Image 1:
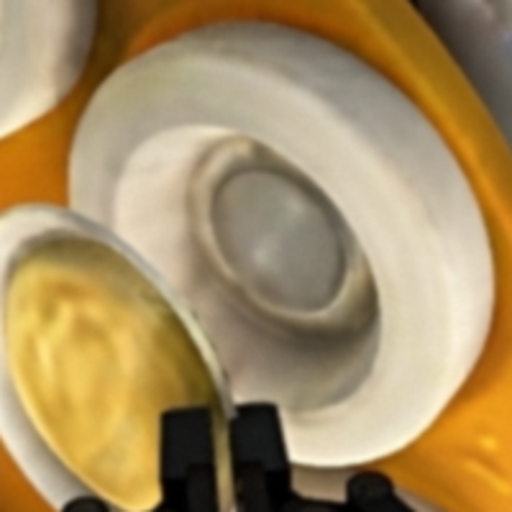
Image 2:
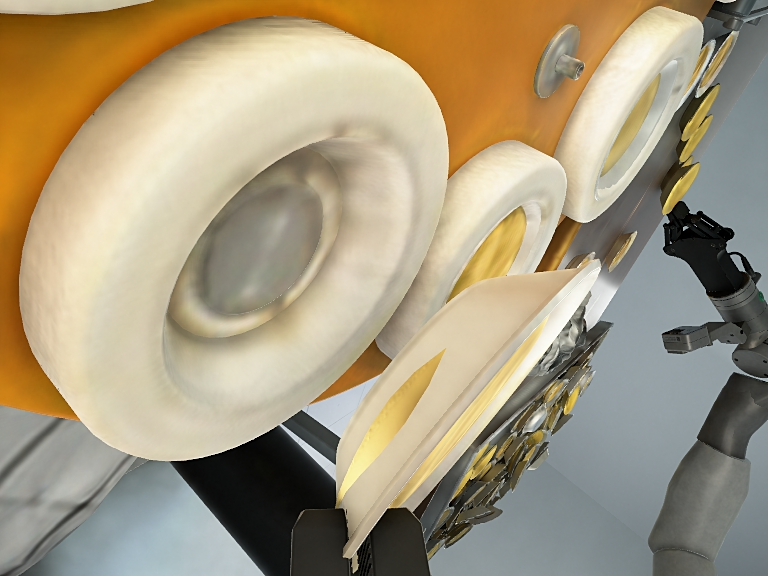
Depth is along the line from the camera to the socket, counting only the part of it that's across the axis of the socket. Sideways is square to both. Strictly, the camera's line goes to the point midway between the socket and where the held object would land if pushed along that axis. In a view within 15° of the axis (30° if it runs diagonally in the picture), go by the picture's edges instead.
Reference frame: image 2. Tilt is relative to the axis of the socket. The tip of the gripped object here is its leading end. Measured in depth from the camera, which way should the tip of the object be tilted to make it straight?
Away from the camera

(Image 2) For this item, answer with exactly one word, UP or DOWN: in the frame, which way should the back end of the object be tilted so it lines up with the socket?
UP

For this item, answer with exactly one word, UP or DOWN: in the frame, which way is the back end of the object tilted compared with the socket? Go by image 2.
DOWN

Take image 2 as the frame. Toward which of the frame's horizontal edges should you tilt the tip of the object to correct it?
Toward the bottom edge

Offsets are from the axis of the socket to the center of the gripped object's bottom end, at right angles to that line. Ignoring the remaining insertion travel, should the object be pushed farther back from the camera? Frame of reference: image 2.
Yes.

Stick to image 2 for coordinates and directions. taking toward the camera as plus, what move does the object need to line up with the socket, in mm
-0.9 mm
